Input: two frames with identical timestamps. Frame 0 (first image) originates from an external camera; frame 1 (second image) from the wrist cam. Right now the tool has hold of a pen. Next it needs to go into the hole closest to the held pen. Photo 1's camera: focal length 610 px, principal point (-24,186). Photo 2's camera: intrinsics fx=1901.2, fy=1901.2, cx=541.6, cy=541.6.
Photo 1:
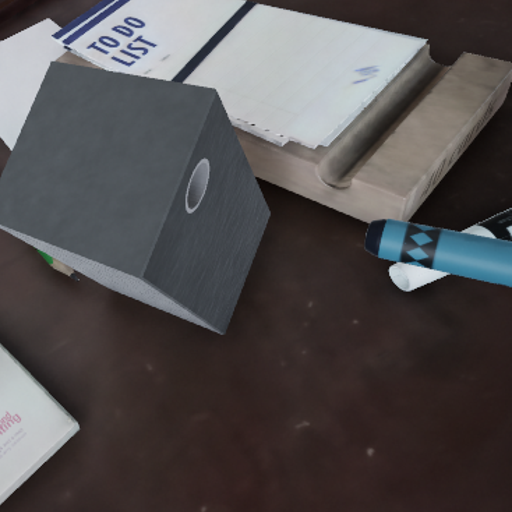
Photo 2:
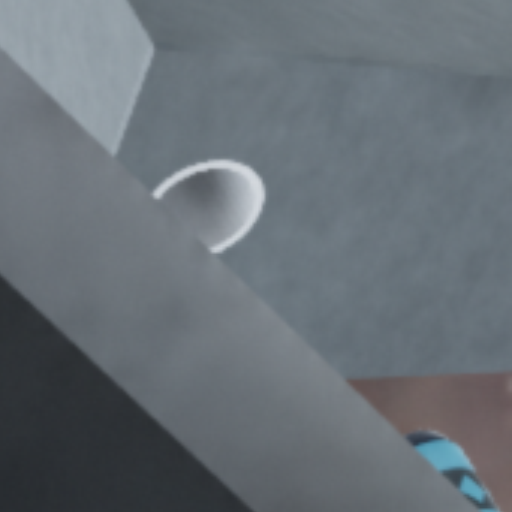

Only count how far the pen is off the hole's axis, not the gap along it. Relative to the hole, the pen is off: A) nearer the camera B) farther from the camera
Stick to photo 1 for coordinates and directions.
B
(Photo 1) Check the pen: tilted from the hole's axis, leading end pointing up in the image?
no
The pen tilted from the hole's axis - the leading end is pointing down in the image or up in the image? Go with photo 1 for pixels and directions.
down
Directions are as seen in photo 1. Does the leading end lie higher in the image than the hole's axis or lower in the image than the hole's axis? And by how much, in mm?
lower, 1 mm
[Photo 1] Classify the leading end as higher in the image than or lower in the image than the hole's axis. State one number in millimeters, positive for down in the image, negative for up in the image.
1
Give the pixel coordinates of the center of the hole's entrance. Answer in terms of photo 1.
(197,186)
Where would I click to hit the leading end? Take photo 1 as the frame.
(365,234)
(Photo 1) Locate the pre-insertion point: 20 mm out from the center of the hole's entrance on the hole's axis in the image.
(293,211)
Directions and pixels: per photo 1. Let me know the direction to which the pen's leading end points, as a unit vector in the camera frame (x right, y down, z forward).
[-0.76, -0.19, 0.62]
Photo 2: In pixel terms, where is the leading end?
(409,449)
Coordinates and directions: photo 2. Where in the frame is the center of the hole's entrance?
(202,211)
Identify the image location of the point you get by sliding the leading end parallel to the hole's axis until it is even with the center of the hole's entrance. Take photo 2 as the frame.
(265,204)
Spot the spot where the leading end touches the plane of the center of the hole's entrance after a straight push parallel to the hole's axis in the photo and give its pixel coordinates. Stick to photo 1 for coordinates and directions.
(205,191)
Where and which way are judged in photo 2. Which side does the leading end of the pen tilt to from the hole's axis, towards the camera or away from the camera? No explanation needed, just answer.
away
